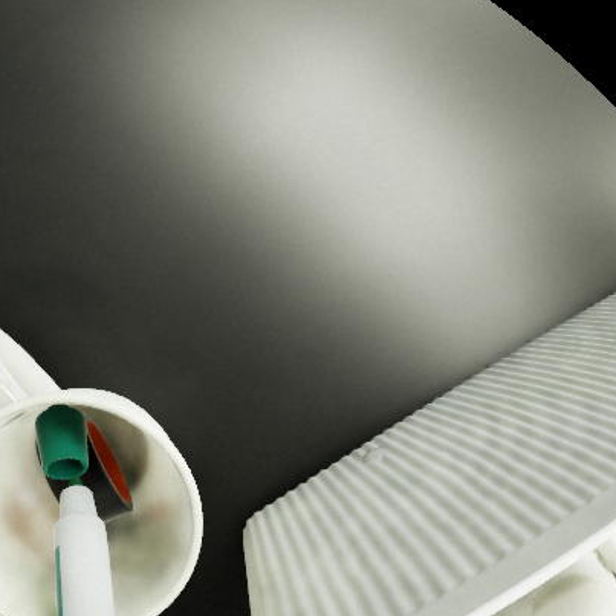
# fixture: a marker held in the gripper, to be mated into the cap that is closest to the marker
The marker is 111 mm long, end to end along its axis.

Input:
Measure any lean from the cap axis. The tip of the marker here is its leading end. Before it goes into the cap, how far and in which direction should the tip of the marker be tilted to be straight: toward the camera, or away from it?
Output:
7° toward the camera
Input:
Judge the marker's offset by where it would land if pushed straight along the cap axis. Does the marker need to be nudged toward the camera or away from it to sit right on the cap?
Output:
Away from it
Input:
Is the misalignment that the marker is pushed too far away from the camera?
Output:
No
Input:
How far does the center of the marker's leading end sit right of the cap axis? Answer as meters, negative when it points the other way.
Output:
0.0031
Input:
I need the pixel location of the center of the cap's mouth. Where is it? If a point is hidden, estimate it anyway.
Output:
(65, 468)
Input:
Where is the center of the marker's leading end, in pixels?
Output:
(75, 479)
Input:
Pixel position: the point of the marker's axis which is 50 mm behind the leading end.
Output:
(84, 603)
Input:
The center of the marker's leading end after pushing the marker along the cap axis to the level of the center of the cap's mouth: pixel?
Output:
(73, 463)
